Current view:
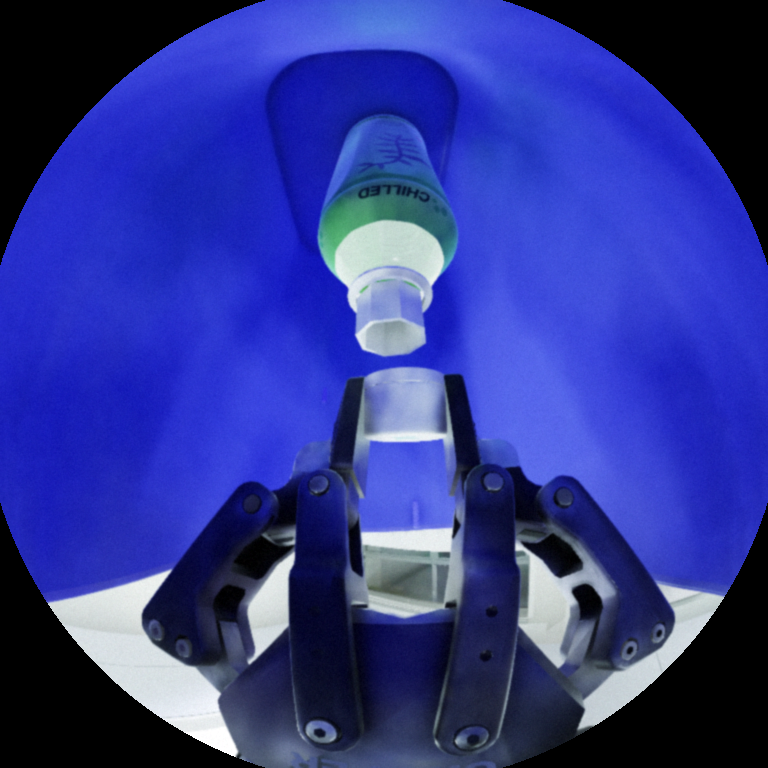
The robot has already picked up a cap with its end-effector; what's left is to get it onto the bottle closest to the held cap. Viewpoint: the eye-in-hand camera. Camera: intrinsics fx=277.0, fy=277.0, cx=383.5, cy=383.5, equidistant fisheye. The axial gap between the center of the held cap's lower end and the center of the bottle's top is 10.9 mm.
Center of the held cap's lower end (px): [404, 380]
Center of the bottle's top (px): [391, 339]
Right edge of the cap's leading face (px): [445, 379]
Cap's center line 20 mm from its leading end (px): [406, 436]
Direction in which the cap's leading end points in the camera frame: [-0.01, -0.95, 0.30]
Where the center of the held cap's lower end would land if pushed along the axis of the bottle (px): [403, 354]

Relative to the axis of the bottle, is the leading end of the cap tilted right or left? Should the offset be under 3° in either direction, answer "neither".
neither

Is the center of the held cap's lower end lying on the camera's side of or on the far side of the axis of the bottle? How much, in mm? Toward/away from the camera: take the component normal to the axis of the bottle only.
Far side, 10.8 mm

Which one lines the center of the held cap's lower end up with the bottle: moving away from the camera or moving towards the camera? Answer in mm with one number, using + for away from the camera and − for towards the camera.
-10.8

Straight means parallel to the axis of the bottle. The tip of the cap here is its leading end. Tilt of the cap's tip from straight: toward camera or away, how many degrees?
Toward, 6.1°

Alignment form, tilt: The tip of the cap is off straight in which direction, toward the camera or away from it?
The tip is off straight by 6.1° toward the camera.
